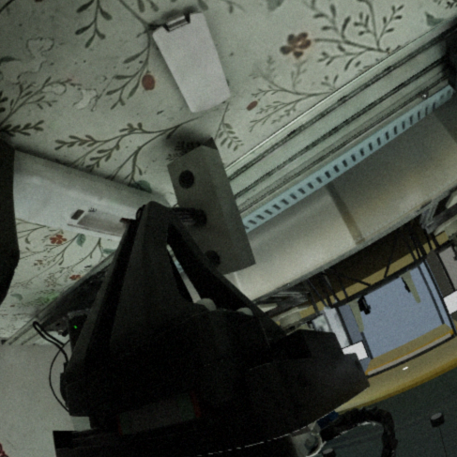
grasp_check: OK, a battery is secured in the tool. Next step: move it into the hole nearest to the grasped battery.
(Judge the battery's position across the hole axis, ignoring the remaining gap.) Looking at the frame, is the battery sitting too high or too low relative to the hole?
Too high
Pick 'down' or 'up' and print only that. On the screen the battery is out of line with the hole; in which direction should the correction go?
down
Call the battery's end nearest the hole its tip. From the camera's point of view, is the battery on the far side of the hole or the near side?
The far side
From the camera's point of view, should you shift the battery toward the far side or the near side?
The near side
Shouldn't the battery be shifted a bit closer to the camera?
Yes
